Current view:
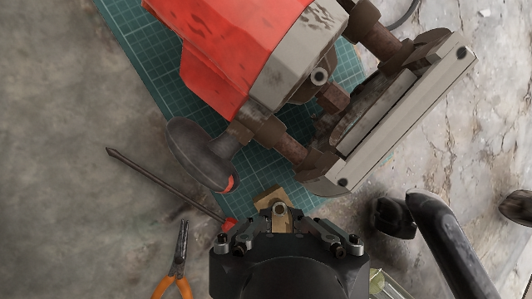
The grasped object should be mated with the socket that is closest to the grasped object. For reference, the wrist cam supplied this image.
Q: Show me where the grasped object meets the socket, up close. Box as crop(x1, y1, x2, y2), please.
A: crop(230, 150, 330, 250)
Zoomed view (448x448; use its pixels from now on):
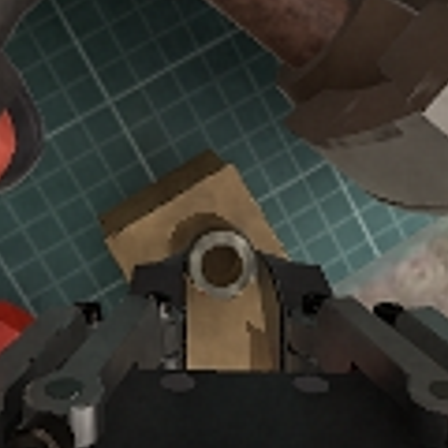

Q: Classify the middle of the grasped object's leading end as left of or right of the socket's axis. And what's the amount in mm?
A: right, 3.2 mm
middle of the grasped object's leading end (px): (219, 256)

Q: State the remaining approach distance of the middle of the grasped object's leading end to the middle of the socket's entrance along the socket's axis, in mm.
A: Unclear from nearly end-on: probably 0 to 14 mm. A look from the side would help.
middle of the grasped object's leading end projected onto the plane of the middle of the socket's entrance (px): (217, 254)
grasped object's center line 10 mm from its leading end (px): (221, 263)

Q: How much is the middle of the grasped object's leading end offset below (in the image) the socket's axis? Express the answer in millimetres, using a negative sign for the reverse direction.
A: 1.2
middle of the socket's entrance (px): (205, 250)

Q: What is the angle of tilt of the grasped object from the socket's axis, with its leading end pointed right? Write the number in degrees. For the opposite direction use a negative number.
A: 2.7
